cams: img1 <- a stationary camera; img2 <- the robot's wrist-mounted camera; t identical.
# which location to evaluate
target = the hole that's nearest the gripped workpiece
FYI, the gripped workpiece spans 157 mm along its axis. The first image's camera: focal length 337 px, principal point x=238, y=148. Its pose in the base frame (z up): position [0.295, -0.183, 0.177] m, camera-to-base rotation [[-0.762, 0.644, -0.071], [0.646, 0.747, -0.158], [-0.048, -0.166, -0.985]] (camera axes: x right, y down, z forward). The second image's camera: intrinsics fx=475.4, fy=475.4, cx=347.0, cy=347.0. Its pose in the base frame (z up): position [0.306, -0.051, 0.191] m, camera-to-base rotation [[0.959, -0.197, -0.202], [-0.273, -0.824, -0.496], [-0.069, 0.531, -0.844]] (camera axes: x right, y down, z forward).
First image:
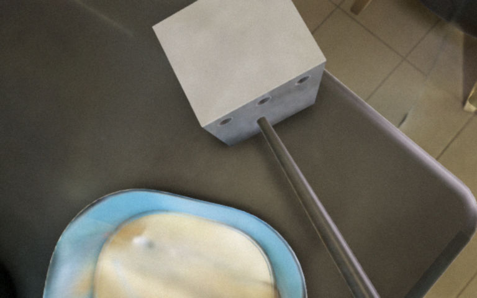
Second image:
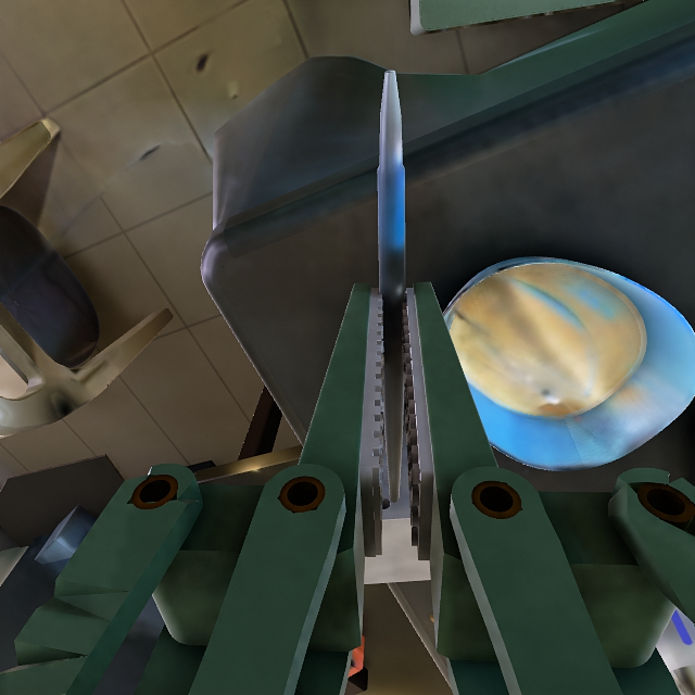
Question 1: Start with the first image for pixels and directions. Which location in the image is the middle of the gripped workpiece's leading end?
x=259, y=117
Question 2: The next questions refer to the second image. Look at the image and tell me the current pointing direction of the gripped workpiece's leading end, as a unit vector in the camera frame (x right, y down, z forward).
[0.07, 0.74, 0.67]
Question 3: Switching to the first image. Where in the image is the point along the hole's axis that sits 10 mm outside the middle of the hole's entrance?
x=275, y=124
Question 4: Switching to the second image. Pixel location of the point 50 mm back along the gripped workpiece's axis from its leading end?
x=393, y=423
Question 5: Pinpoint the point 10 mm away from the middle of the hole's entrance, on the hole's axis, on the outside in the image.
x=383, y=487
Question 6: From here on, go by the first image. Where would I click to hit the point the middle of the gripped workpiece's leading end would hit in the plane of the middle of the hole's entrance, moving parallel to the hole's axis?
x=253, y=104
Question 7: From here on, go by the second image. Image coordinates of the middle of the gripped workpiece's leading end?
x=394, y=499
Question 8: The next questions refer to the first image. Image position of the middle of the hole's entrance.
x=263, y=101
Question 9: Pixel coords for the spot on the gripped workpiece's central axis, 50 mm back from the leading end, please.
x=334, y=243
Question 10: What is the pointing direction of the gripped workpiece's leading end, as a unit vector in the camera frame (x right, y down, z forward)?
[-0.45, -0.82, 0.35]
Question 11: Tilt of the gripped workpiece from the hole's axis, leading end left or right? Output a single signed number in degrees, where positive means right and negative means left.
-3
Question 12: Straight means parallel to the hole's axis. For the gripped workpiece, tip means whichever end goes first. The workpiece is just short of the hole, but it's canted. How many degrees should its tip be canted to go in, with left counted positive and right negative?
-3°
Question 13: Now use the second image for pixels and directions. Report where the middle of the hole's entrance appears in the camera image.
x=383, y=503
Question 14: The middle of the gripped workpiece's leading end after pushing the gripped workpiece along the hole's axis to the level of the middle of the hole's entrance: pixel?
x=394, y=508
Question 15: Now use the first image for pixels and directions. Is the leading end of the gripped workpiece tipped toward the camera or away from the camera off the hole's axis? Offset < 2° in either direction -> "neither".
away
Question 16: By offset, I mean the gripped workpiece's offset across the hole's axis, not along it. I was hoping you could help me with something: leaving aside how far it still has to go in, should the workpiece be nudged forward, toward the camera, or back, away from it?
back
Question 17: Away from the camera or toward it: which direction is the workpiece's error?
Toward the camera.
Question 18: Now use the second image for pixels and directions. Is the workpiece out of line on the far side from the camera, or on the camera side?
On the camera side, 2.2 mm.
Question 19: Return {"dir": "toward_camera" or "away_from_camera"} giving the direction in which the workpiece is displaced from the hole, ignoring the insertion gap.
{"dir": "toward_camera"}
